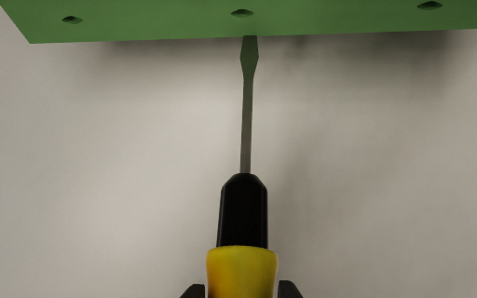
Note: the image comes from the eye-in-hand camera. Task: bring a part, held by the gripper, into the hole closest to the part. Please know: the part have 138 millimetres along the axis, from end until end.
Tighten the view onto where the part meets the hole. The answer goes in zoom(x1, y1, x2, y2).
zoom(170, 0, 320, 150)
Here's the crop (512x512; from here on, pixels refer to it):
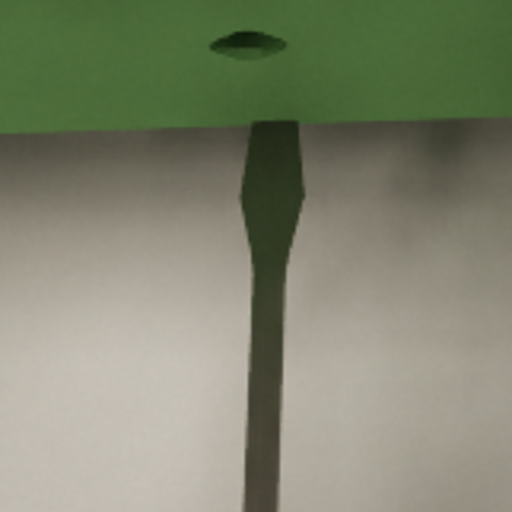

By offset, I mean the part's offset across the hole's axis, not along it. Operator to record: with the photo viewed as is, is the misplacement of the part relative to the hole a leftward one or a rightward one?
Rightward

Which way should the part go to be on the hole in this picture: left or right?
left

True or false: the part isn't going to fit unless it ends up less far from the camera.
True

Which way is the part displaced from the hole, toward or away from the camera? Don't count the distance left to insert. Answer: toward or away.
away

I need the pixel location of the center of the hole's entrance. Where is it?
(248, 45)

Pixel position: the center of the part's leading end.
(274, 121)

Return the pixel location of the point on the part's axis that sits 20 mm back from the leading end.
(267, 316)

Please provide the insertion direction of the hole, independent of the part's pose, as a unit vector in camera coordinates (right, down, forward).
[0.06, -0.89, 0.45]

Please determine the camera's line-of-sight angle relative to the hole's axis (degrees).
48

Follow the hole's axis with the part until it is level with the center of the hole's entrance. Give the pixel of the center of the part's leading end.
(276, 104)
